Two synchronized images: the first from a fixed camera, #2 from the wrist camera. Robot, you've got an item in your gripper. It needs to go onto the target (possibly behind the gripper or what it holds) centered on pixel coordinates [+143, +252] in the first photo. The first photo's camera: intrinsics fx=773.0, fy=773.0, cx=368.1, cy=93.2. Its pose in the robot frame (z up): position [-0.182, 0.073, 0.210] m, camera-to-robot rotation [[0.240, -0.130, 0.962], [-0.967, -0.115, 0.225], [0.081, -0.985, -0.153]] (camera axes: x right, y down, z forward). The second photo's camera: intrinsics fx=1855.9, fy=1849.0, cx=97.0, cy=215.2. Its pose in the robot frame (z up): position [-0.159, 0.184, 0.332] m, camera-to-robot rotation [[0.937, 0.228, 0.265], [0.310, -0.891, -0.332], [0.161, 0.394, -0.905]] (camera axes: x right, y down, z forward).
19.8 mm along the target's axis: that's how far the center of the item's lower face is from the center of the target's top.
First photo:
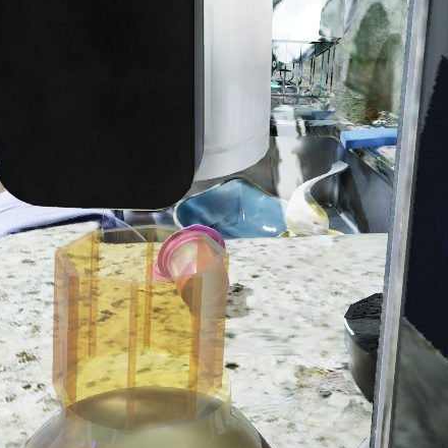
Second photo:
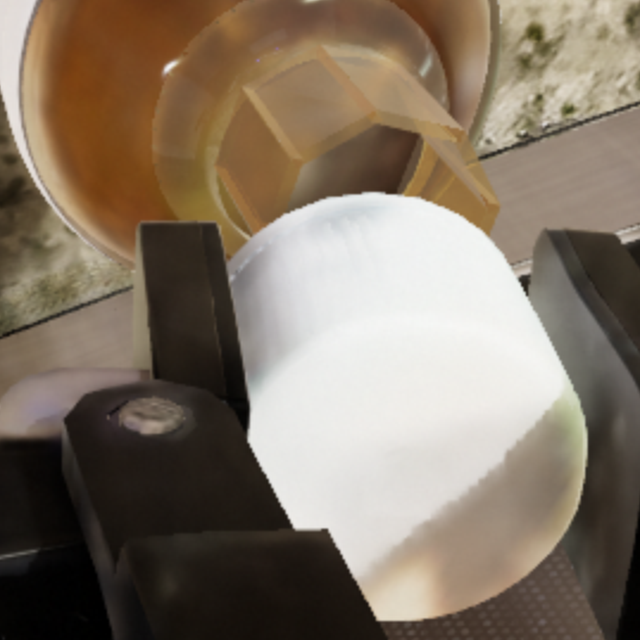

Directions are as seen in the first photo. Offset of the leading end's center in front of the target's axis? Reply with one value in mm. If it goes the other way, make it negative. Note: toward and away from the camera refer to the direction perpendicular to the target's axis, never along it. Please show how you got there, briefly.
The first photo: leading end at (156, 136), target at (143, 252)
The second photo: leading end at (363, 341), target at (381, 224)
Let g be the gap along the axis, d the offset away from the first photo's camera, and s the offset to the right in the first photo
s ≈ 1.3 mm
In the first photo it looks 15.6 mm out along the axis: 0.93 g + 0.36 d = 15.6
In the second photo it looks -7.8 mm across the axis (right is positive): 0.9 d - 0.44 s = -7.8
Solving: g = 19.9 mm, d = -8.0 mm
Answer: 8.0
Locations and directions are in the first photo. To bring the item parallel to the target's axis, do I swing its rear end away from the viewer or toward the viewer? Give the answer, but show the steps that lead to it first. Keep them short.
If it were straight, the item would be seen about 77° from end-on
It's seen about 68° from end-on
Its rear end leans 77 - 68 = 9° toward the viewer, so its leading end points away from the viewer
Answer: Away
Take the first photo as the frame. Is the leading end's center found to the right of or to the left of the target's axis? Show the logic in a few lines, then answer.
Leading end at (156, 136), target at (143, 252)
Gap along the axis ≈ 19.8 mm
Pushed straight on, it lands at (151, 273)
Its miss has a component of 9.0 px to the right
Scale that way ≈ 7.13 px/mm
Offset = 9.0 / 7.13 = 1.3 mm
Answer: Right
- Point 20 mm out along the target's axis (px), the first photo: (148, 122)
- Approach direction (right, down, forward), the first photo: [-0.08, 0.98, 0.15]
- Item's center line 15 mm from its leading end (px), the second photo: (386, 427)
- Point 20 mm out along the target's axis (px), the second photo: (446, 310)
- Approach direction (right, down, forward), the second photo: [-0.16, -0.39, 0.91]
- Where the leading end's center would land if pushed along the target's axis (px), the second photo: (306, 253)
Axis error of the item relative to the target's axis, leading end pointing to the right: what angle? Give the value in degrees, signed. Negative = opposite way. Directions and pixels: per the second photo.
9
